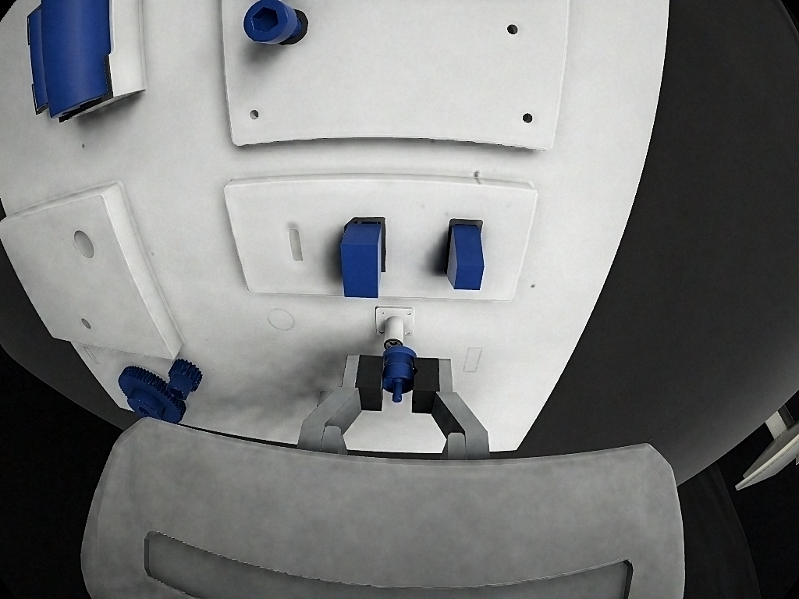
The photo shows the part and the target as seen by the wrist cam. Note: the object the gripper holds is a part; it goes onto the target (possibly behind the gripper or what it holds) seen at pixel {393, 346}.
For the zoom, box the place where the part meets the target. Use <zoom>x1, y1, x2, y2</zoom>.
<zoom>340, 310, 450, 420</zoom>
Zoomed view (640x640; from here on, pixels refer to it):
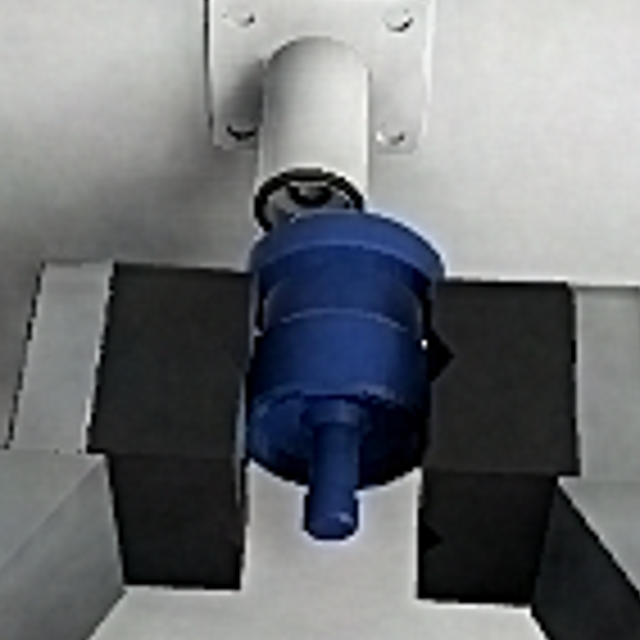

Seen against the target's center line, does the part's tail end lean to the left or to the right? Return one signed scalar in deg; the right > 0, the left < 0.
-1

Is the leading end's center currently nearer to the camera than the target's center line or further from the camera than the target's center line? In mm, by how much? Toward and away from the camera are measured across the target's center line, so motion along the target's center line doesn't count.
0.2 mm nearer

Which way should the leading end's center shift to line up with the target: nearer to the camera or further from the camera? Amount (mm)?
0.2 mm further

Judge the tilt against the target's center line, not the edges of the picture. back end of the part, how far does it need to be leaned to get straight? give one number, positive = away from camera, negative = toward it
-3°
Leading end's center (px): (345, 271)
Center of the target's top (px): (309, 213)
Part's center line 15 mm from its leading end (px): (335, 441)
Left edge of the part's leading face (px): (245, 265)
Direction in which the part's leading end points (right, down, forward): [0.05, -0.66, 0.75]
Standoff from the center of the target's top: 5.9 mm
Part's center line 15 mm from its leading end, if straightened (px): (339, 434)
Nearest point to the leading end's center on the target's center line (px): (306, 271)
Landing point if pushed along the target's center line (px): (347, 213)
